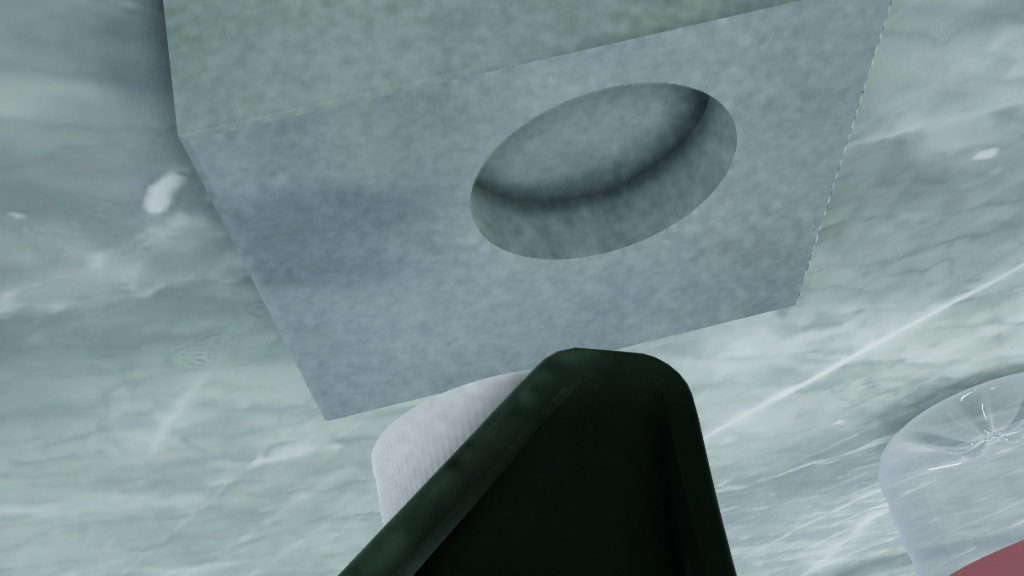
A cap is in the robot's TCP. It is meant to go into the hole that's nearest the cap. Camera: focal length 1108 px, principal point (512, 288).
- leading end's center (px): (514, 436)
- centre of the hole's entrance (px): (604, 179)
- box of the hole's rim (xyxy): [470, 82, 736, 259]
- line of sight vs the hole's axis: 55.6 degrees
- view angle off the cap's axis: 66.6 degrees
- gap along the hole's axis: 25.8 mm
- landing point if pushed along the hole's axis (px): (461, 237)
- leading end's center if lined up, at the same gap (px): (675, 377)

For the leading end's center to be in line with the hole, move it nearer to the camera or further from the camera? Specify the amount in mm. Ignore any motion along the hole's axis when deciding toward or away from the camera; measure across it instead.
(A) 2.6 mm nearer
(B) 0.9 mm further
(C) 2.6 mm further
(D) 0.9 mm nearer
A

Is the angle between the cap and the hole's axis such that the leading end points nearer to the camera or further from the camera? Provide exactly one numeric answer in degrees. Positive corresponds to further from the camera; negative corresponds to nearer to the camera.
0.5
